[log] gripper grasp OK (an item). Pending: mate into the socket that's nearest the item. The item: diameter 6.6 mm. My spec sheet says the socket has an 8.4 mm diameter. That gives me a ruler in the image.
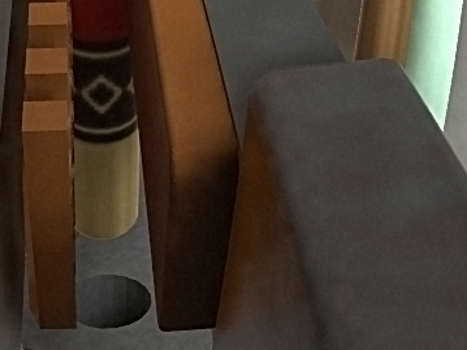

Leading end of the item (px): (102, 219)
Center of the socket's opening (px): (107, 300)
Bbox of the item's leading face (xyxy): [68, 196, 137, 244]
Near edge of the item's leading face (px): (103, 244)
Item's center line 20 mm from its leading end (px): (99, 50)
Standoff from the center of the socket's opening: 7.8 mm
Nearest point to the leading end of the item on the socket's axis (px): (106, 238)
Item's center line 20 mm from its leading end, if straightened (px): (99, 29)
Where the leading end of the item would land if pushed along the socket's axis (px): (103, 280)

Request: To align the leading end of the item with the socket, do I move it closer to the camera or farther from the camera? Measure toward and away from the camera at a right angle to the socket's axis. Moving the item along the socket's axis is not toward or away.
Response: Closer

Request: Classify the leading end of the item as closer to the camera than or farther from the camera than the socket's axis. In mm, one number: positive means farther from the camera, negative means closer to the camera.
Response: 3.2

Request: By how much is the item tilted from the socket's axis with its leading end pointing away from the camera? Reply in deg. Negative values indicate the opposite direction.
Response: 11

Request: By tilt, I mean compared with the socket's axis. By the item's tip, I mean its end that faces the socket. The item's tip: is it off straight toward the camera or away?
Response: Away, by 11°.

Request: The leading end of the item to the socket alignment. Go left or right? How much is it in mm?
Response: Right, 0.3 mm
